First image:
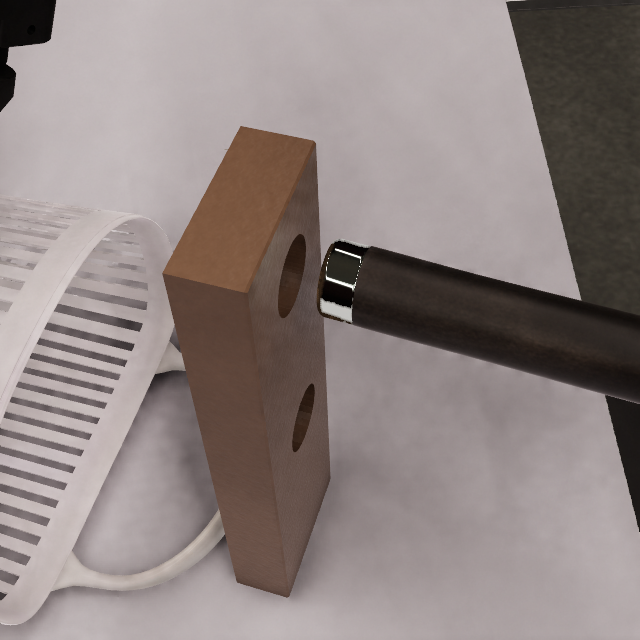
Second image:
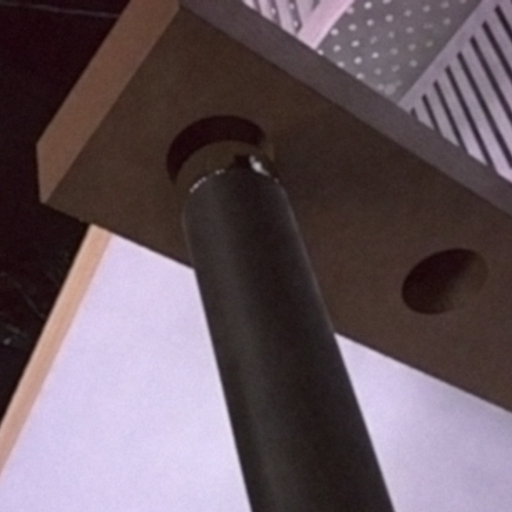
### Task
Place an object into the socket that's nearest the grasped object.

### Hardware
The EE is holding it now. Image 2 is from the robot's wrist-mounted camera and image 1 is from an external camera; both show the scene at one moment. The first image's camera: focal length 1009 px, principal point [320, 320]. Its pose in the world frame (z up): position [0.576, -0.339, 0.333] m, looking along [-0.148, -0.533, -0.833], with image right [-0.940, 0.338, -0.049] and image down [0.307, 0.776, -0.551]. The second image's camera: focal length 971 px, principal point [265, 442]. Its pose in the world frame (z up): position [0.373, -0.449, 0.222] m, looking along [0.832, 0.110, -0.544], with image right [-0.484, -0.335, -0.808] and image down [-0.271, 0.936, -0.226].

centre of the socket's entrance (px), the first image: [292, 276]
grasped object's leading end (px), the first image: [326, 276]
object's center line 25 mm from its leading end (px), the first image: [430, 301]
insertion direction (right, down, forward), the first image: [-0.95, -0.23, 0.21]
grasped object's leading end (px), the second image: [225, 180]
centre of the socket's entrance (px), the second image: [220, 161]
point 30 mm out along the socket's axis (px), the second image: [247, 269]
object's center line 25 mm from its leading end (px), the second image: [250, 275]
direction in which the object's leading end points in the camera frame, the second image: [-0.19, -0.79, 0.58]
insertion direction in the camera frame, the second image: [-0.18, -0.78, 0.59]
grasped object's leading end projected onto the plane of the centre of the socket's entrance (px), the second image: [218, 153]
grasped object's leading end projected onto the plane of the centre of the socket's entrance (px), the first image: [293, 268]
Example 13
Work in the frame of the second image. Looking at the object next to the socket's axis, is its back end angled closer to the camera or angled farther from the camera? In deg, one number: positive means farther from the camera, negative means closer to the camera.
1
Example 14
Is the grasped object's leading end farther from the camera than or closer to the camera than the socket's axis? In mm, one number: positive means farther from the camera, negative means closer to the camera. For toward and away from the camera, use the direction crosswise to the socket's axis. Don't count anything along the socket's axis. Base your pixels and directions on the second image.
-2
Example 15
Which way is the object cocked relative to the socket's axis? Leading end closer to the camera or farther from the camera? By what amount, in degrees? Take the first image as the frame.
0 degrees
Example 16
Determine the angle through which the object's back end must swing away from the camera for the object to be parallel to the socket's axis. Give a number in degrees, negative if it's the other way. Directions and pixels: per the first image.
0
